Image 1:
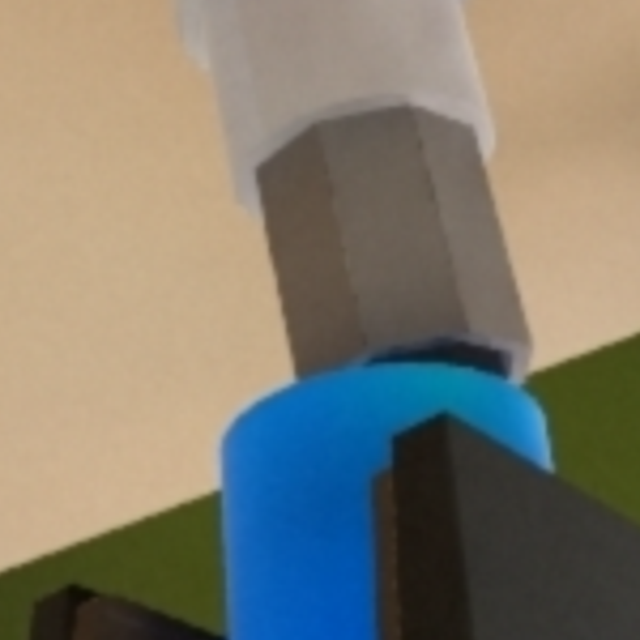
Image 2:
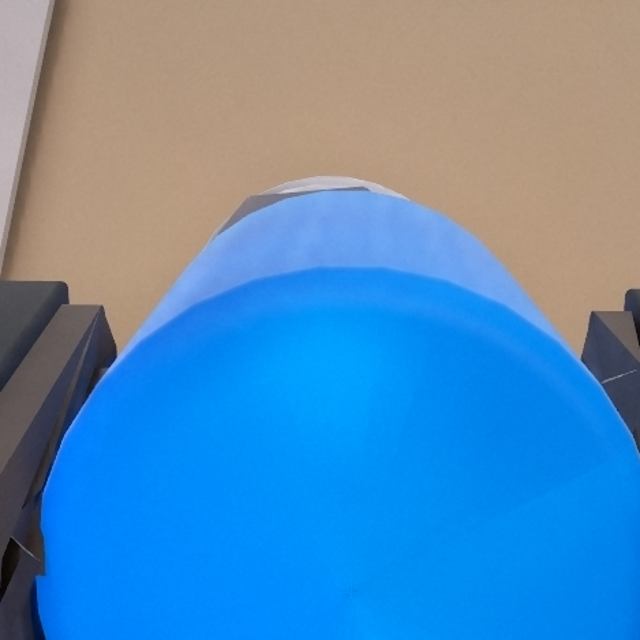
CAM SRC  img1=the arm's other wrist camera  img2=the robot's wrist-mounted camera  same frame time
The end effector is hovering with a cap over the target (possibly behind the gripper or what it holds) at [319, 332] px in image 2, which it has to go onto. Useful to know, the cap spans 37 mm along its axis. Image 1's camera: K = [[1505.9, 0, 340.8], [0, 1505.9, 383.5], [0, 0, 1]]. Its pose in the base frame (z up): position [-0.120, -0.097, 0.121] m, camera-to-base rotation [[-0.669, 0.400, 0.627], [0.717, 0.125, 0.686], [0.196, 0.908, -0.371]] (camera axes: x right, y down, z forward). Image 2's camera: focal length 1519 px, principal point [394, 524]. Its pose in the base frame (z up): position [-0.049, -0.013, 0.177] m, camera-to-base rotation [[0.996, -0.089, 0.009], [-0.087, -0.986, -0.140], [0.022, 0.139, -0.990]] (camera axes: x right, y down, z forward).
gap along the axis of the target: 4 mm
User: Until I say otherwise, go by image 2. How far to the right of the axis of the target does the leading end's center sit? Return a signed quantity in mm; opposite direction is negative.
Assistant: +2
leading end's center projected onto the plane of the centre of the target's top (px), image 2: [347, 387]
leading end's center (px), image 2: [346, 390]
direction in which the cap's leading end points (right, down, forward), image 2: [-0.03, -0.29, 0.96]
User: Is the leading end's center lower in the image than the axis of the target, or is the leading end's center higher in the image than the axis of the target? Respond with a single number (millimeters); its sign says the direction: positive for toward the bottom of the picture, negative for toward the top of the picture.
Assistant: +3
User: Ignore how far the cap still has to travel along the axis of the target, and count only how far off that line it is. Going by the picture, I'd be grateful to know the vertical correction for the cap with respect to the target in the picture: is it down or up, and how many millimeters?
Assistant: Up, 3 mm
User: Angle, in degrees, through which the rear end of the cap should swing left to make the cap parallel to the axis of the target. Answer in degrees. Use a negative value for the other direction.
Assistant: +1
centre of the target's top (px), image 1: [416, 387]
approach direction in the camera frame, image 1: [-0.20, -0.91, 0.37]
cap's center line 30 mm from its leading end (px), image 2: [349, 536]
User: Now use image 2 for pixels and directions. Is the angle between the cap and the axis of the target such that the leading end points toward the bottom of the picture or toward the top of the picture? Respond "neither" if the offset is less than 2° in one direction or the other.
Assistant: up
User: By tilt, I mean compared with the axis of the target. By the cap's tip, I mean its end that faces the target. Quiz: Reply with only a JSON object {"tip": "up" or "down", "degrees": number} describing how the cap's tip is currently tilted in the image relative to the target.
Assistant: {"tip": "up", "degrees": 9}
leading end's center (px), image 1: [381, 440]
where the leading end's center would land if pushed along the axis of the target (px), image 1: [370, 389]
